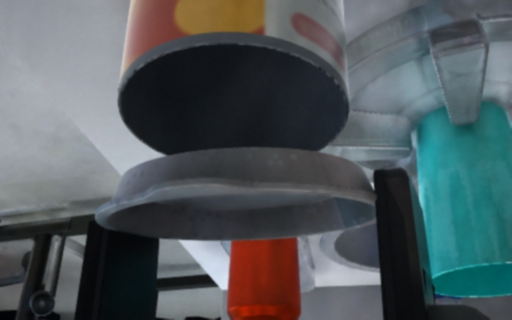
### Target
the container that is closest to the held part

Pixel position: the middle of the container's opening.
[234, 117]

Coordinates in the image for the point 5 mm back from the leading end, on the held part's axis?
[244, 203]

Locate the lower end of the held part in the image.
[243, 182]

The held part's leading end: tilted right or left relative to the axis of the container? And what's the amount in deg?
3° left

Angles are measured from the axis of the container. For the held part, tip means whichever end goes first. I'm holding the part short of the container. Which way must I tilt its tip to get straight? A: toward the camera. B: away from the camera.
B

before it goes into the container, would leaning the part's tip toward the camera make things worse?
yes

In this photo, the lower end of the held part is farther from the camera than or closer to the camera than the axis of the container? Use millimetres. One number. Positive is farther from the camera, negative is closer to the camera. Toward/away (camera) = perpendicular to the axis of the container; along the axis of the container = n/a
-10.2

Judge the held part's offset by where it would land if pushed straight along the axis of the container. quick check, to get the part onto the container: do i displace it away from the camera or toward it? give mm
away from the camera, 10.2 mm

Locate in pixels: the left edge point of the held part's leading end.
[121, 185]
